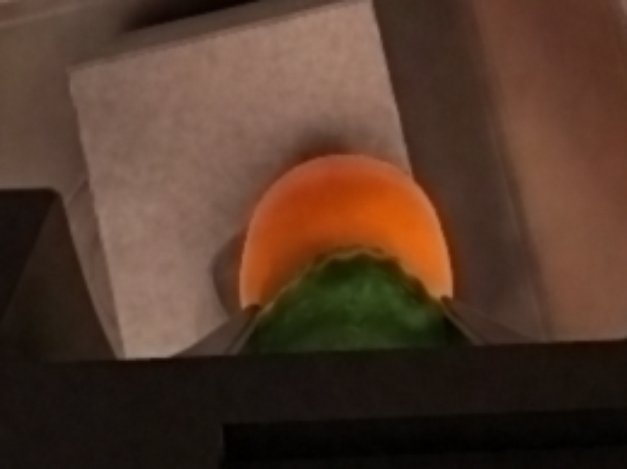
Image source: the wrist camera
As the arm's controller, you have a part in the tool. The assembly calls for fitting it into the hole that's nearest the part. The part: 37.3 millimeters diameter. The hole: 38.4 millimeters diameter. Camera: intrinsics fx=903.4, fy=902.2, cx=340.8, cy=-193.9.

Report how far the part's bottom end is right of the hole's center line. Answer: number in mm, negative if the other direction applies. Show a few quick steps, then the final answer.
Leading end at [344, 250], hole at [291, 315]
Gap along the axis ≈ 10.1 mm
Pushed straight in, it lands at [344, 231]
Its miss has a component of 49.7 px right
Scale that way ≈ 5.03 px/mm
Offset = 49.7 / 5.03 = 9.9 mm
So: 9.9

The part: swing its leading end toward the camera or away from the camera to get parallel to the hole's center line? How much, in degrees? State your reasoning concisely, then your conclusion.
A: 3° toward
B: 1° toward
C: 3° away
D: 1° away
Leading end at [344, 250]
30 mm back along its center line: [347, 336]
If it were straight, that would be at [348, 325]
The difference has a component of 10.5 px away from the camera
At about 6.77 px/mm, that's 10.5 / 6.77 = 1.6 mm
Its rear end leans asin(1.6 / 30) = 3° that way, so its leading end points toward the camera
So: C

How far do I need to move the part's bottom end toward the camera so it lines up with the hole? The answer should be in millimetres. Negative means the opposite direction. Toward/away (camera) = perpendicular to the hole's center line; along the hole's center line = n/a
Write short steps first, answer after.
Leading end at [344, 250], hole at [291, 315]
Gap along the axis ≈ 10.1 mm
Pushed straight in, it lands at [344, 231]
Its miss has a component of 86.2 px toward the camera
Scale that way ≈ 5.26 px/mm
Offset = 86.2 / 5.26 = 16.4 mm
So: -16.4
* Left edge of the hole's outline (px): [194, 313]
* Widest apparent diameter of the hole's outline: 203 px
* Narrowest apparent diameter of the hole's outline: 192 px
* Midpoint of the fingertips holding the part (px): [343, 324]
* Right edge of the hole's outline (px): [388, 318]
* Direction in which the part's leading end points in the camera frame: [-0.01, 0.05, 1.00]
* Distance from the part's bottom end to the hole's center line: 19.1 mm
